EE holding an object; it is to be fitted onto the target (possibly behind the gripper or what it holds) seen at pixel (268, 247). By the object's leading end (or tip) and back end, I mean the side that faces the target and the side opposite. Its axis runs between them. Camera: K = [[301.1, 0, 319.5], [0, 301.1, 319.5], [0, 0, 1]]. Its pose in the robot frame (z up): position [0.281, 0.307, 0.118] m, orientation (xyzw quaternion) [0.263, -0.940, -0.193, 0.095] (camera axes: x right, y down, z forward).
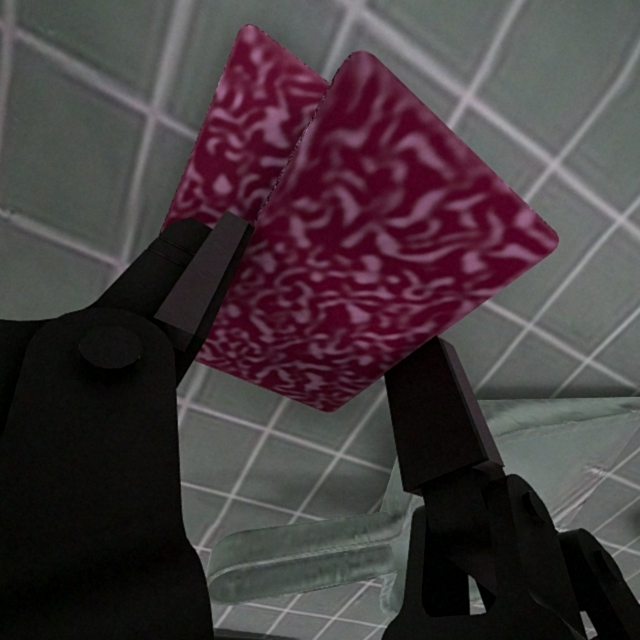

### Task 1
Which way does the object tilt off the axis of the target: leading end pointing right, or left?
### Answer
right

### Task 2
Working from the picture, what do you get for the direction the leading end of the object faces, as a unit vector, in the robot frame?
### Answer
[0.07, -0.32, -0.95]

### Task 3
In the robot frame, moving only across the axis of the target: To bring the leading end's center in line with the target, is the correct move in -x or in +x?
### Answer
+x

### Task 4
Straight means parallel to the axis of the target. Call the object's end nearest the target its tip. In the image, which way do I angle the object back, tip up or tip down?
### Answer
Tip down

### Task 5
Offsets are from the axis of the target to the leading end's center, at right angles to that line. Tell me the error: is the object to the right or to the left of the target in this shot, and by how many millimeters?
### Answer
To the right, 19 millimeters

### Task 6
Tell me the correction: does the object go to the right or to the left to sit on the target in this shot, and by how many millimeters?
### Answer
To the left, 19 millimeters

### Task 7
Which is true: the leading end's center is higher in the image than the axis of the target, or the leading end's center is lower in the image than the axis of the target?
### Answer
lower

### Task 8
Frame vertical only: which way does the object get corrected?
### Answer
Toward the top

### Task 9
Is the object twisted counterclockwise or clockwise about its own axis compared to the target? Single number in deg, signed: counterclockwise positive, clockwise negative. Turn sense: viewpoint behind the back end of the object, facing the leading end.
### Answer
-1

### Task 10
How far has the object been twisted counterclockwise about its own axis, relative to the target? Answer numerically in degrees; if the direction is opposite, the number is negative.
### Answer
-1

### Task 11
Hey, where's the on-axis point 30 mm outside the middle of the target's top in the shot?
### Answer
(256, 274)

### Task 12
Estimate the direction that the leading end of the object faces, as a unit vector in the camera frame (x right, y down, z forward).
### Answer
[0.04, -0.67, 0.74]

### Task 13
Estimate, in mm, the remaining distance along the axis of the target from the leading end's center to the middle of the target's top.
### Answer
Can't tell exactly when looking along the axis: roughly 12 to 23 mm. A side view would settle it.

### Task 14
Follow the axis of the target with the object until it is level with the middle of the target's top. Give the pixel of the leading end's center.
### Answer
(328, 284)

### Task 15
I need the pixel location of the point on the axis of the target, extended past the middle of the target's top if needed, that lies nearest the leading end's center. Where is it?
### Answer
(262, 261)

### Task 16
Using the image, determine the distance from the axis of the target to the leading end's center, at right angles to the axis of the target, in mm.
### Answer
22 mm
